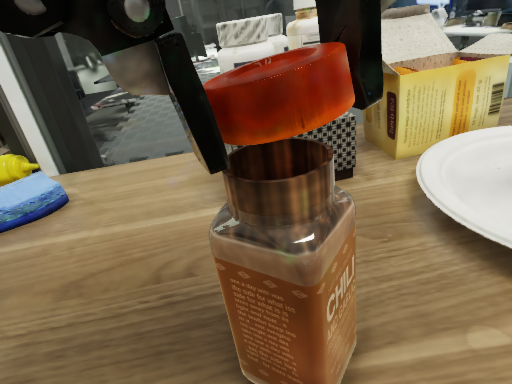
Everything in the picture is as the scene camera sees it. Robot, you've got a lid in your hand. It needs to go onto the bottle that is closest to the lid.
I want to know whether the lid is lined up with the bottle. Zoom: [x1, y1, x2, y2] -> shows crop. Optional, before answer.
[120, 0, 360, 240]
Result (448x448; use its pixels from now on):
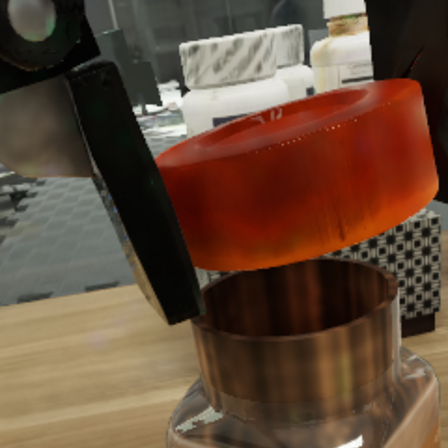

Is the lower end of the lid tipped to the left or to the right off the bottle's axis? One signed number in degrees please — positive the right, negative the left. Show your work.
Lower end at [304, 215]
10 mm back along its center line: [289, 157]
If it were straight, that would be at [298, 155]
The difference has a component of 9.0 px to the left
At about 6.18 px/mm, that's 9.0 / 6.18 = 1.5 mm
Its top leans asin(1.5 / 10) = 9° that way, so its lower end points to the right
So: 9

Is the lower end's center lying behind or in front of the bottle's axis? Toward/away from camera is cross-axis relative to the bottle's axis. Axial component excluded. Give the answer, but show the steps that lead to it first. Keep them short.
Lower end at [304, 215], bottle at [290, 292]
Gap along the axis ≈ 12.6 mm
Pushed straight on, it lands at [311, 284]
Its miss has a component of 5.6 px away from the viewer
Scale that way ≈ 2.11 px/mm
Offset = 5.6 / 2.11 = 2.7 mm
So: Behind

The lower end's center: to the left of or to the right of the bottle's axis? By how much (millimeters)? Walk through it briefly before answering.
Lower end at [304, 215], bottle at [290, 292]
Gap along the axis ≈ 12.6 mm
Pushed straight on, it lands at [311, 284]
Its miss has a component of 21.8 px to the right
Scale that way ≈ 5.65 px/mm
Offset = 21.8 / 5.65 = 3.9 mm
So: Right, 3.9 mm
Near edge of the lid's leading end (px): [312, 259]
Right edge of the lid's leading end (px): [436, 179]
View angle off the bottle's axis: 68°
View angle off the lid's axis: 75°
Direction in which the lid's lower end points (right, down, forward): [0.28, 0.85, 0.45]
